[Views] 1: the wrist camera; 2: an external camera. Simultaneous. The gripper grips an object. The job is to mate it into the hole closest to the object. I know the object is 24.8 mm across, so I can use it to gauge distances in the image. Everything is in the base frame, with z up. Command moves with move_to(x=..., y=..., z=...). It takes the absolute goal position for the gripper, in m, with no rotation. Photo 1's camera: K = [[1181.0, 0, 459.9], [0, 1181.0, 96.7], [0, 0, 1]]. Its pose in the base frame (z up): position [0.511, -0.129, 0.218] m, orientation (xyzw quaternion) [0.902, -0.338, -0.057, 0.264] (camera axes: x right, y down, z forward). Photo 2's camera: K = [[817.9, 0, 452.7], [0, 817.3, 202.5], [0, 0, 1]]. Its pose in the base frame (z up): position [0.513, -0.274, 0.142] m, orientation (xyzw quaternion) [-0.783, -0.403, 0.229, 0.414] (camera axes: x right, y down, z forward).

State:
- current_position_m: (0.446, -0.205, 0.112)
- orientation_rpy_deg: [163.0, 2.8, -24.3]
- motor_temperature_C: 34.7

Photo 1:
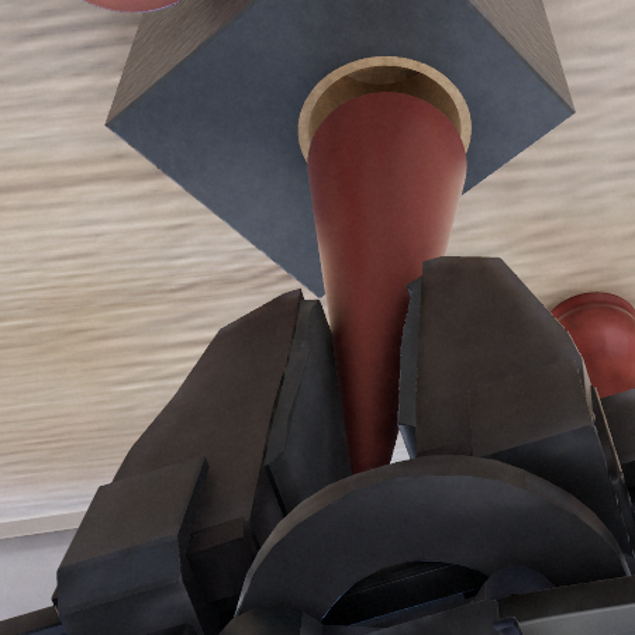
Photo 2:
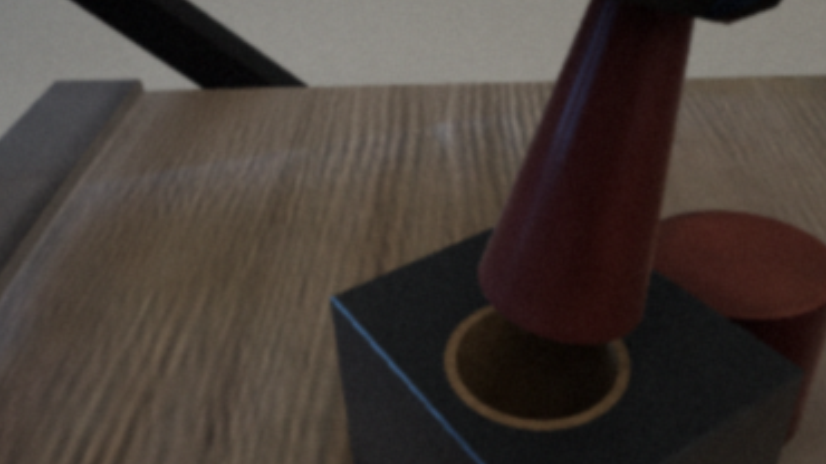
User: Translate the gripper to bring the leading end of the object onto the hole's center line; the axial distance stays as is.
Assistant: move_to(x=0.444, y=-0.207, z=0.112)
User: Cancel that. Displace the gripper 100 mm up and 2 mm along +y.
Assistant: move_to(x=0.446, y=-0.203, z=0.212)
